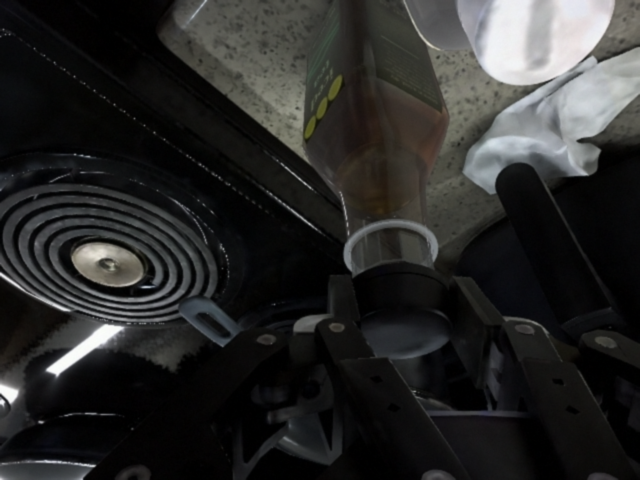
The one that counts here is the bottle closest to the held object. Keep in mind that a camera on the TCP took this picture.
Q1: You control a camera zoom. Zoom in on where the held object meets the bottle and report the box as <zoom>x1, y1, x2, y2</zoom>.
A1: <zoom>320, 230, 470, 380</zoom>
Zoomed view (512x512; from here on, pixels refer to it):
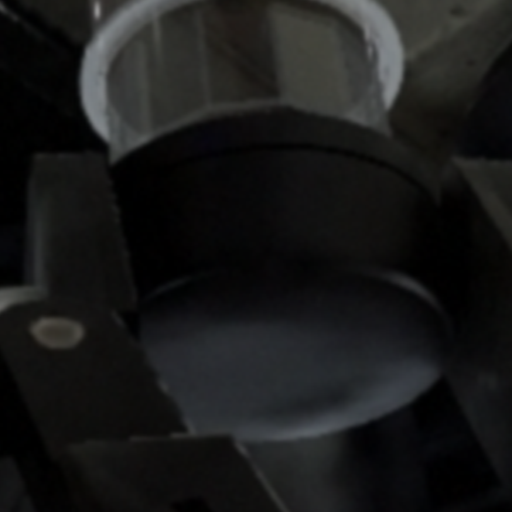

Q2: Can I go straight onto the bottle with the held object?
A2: No. Shift the held object 6.6 mm away from the viewer. Then slide it straight on.
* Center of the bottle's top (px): (253, 188)
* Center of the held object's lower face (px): (254, 215)
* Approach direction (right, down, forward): [0.00, -0.74, 0.68]
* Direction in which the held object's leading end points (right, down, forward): [-0.01, -0.75, 0.66]
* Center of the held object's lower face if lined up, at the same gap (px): (261, 249)
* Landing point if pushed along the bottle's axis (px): (246, 154)
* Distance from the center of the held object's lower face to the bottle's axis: 6.6 mm
